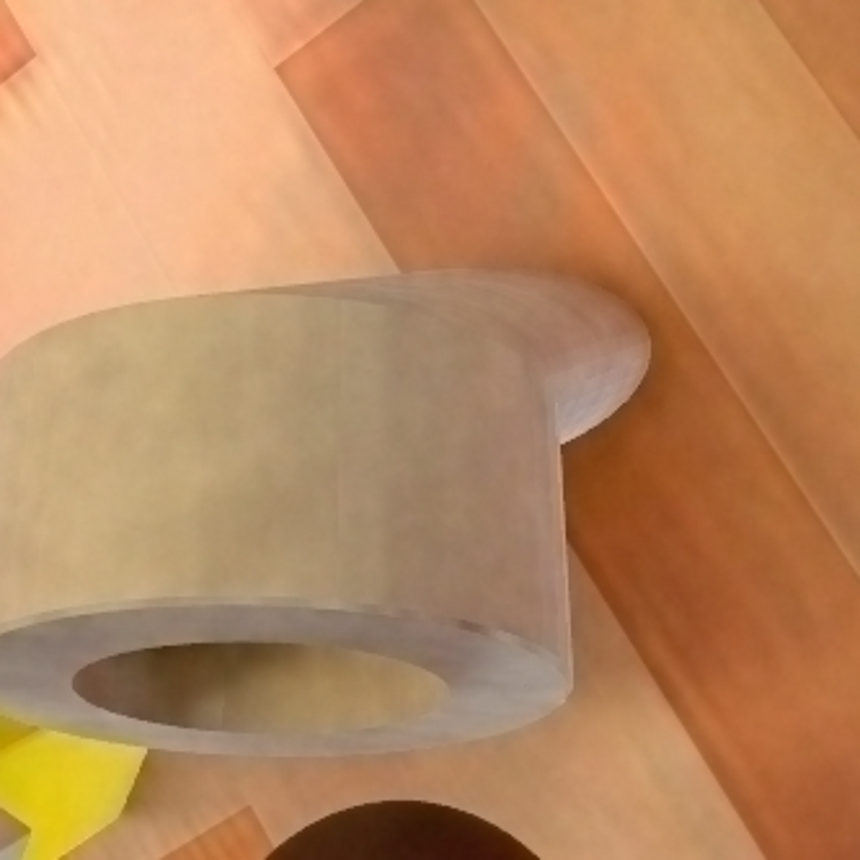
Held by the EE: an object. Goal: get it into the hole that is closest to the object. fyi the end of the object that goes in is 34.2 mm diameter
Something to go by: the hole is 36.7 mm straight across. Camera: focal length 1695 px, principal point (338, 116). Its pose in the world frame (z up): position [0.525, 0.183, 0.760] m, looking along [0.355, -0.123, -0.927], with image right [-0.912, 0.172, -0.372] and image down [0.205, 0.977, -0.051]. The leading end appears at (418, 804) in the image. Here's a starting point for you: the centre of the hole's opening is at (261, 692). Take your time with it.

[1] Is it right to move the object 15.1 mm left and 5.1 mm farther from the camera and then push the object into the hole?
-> No. Swing the object's rear end 5° right, pivoting on its leading end. Then make that move, and slide it straight in.
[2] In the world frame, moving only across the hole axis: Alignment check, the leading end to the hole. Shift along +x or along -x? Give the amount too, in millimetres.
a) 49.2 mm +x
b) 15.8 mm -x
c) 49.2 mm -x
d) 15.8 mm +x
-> d
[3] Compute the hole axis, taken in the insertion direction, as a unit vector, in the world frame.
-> [0.00, -0.89, -0.45]
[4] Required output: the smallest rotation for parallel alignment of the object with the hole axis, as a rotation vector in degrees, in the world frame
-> [-3, -2, 3]
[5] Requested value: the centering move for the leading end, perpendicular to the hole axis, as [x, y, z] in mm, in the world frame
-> [15.8, -0.7, 1.4]
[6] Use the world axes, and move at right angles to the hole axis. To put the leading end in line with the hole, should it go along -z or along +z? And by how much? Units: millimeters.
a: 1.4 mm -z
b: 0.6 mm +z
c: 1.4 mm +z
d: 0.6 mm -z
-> c
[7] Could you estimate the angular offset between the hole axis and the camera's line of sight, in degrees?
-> 77°
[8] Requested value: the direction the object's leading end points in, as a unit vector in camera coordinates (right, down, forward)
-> [0.10, -0.84, 0.54]
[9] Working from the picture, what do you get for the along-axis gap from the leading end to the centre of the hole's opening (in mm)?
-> 11.0 mm
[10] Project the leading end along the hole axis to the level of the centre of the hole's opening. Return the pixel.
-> (417, 681)
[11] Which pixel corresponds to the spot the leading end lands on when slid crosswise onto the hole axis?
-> (256, 811)
